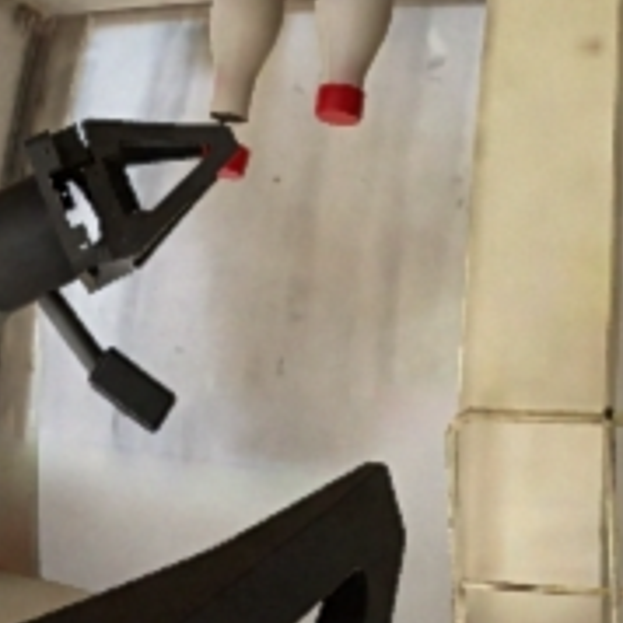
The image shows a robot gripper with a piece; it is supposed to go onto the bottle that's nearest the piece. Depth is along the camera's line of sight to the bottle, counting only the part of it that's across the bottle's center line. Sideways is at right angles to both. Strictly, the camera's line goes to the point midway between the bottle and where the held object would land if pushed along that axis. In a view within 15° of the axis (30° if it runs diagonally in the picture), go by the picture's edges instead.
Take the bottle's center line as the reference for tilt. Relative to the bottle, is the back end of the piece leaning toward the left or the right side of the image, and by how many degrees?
Toward the left side, 7 degrees
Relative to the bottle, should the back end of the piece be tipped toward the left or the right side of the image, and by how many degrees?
Toward the right side, 7 degrees
